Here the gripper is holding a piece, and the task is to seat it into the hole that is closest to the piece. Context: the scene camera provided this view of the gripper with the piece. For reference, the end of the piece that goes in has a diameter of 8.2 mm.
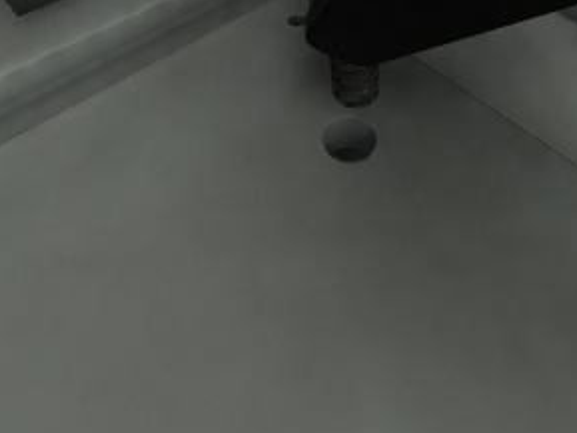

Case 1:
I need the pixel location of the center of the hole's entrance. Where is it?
(349, 138)
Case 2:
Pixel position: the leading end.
(355, 91)
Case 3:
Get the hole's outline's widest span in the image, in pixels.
53 px
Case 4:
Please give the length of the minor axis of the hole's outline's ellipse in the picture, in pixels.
44 px
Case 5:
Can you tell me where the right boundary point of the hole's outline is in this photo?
(376, 139)
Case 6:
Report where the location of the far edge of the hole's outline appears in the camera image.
(350, 116)
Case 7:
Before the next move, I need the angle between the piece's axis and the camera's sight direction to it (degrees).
41 degrees
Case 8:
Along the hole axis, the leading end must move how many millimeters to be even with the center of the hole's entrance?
0.5 mm
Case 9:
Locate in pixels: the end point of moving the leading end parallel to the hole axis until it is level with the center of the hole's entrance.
(355, 93)
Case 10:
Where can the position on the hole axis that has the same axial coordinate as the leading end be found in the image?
(349, 136)
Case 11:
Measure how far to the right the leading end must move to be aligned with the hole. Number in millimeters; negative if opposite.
-0.7
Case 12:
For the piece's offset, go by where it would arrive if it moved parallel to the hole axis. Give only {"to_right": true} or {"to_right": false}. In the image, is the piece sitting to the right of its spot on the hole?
{"to_right": true}
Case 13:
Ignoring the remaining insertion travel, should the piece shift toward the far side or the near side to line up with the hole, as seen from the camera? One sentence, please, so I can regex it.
It should shift toward the near side.
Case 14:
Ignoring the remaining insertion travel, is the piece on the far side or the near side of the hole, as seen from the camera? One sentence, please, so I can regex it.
It is on the far side.
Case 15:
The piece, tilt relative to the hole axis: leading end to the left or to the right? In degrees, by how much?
Right, 4 degrees
